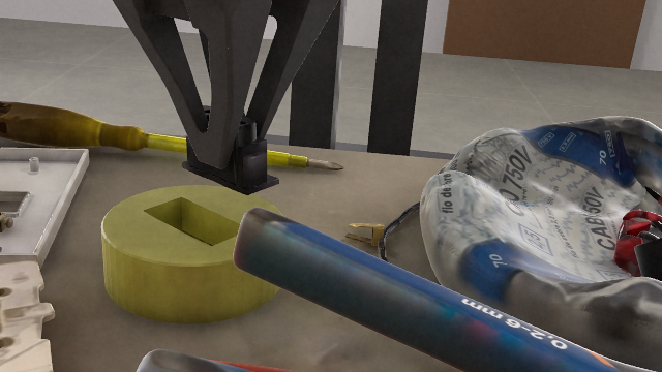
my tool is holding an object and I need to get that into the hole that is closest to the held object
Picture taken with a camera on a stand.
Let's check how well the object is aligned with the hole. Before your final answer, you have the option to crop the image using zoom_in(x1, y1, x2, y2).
zoom_in(90, 60, 390, 360)
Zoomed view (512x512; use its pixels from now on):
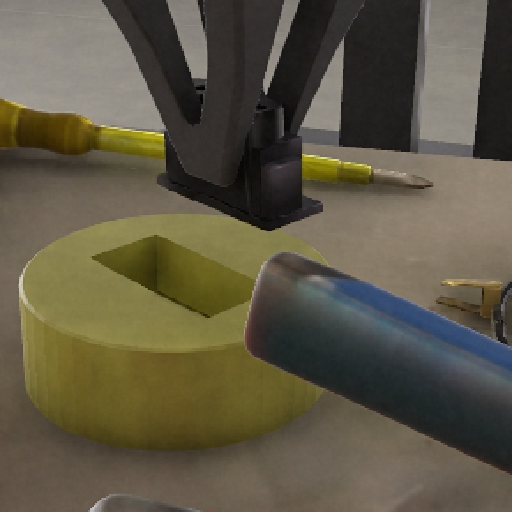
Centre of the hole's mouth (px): (180, 273)
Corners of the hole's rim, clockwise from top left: (87, 257), (157, 233), (274, 289), (206, 319)
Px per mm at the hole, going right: 4.2
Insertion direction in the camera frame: [-0.07, 0.92, 0.39]
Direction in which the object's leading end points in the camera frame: [-0.06, 0.92, 0.39]
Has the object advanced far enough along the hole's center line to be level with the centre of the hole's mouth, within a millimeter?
No
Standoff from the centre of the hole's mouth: 16.3 mm
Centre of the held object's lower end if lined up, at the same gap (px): (179, 211)
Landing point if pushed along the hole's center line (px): (236, 258)
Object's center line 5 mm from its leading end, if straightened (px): (238, 179)
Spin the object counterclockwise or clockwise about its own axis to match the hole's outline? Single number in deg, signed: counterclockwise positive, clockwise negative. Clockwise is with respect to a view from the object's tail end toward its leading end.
0.7
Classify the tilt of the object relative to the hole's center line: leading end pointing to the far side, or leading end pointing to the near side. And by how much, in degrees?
0.5° to the near side
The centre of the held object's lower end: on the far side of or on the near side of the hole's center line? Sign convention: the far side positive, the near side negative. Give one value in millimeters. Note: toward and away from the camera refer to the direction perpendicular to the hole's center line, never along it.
8.6
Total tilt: 0.8°
